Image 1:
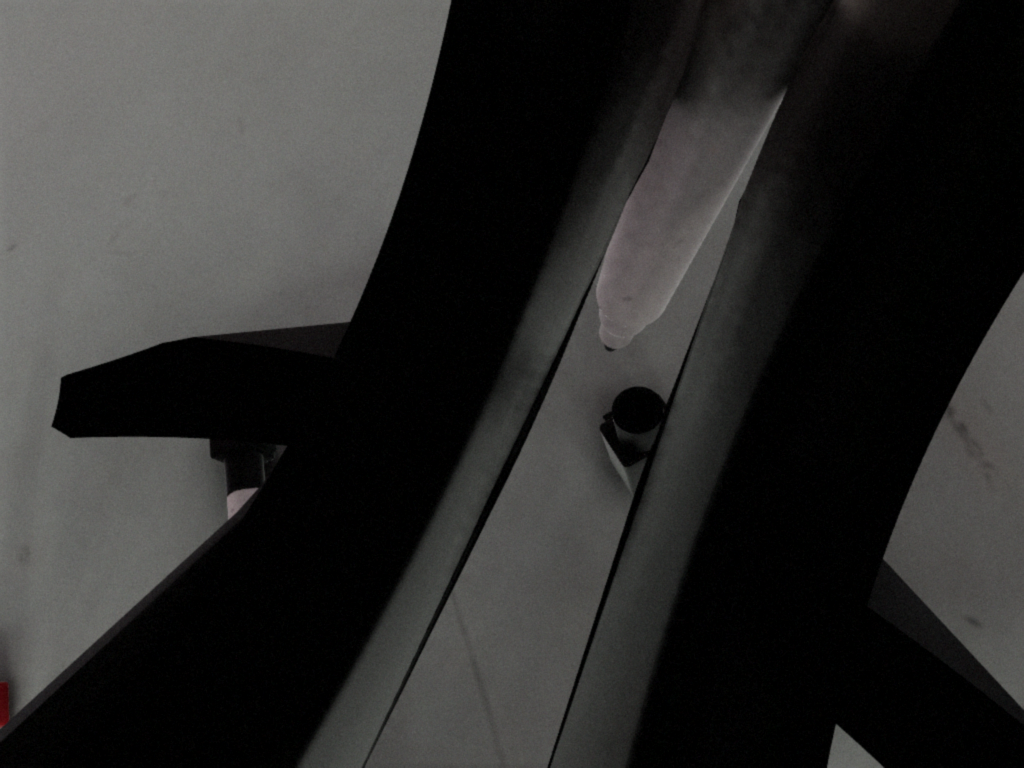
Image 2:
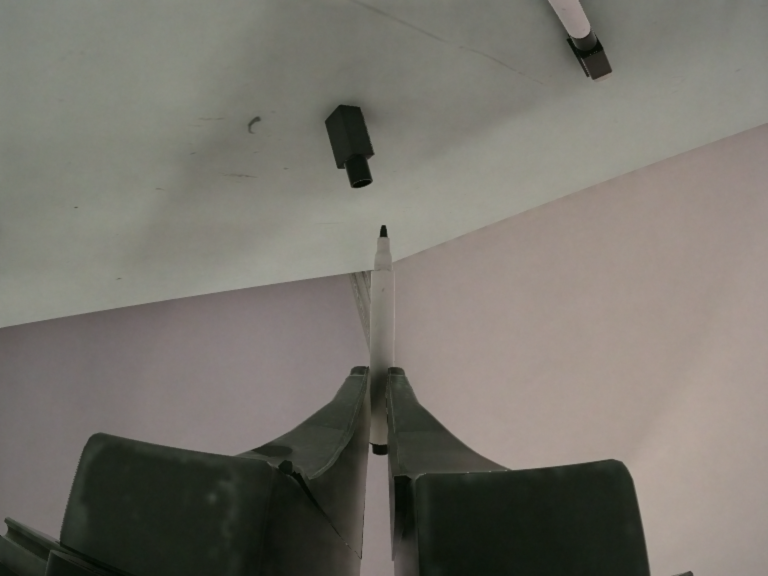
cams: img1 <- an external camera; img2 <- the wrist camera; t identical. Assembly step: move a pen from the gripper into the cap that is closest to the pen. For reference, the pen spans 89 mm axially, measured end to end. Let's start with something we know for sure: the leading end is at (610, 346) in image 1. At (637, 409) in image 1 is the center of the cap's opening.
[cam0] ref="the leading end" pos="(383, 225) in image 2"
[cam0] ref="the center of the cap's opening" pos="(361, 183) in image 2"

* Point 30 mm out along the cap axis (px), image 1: (620, 326)
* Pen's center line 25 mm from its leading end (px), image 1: (642, 269)
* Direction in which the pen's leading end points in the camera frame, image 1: [0.00, 0.31, 0.95]
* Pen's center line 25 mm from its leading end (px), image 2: (382, 289)
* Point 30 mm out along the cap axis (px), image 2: (382, 256)
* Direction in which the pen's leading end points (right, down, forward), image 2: [0.01, -1.00, 0.08]
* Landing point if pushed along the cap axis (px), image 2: (371, 183)
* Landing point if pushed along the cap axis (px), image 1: (621, 392)
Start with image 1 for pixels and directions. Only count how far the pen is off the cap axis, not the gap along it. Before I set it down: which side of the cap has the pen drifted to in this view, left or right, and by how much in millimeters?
Left, 2 millimeters
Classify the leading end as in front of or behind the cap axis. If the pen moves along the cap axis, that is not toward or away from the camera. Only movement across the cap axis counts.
Behind
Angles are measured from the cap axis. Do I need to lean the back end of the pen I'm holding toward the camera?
No.
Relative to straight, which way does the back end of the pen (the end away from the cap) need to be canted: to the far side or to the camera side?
Far side
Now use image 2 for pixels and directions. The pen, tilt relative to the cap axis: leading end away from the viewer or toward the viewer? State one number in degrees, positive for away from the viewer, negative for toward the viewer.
1
